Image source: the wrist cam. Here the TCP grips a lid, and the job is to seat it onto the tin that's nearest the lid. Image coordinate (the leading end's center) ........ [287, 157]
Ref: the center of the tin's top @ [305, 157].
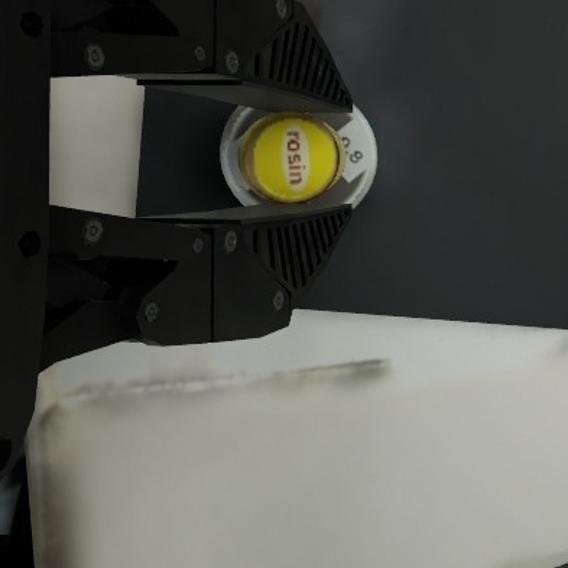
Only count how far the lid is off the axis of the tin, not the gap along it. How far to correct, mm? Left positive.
-6 mm
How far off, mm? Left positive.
6 mm
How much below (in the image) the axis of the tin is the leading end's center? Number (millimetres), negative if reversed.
0
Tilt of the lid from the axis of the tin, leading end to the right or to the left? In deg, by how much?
17.3 degrees left
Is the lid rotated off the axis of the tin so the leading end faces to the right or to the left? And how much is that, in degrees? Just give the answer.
17.3 degrees left
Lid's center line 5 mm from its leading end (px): [292, 157]
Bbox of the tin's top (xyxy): [266, 121, 343, 192]
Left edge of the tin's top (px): [266, 157]
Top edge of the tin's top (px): [305, 121]
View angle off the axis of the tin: 1.5 degrees
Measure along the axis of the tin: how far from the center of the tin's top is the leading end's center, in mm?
Hard to tell from nearly end-on: probably 24 to 50 mm. A look from the side would help.
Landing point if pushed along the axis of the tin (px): [287, 156]
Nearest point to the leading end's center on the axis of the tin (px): [307, 158]
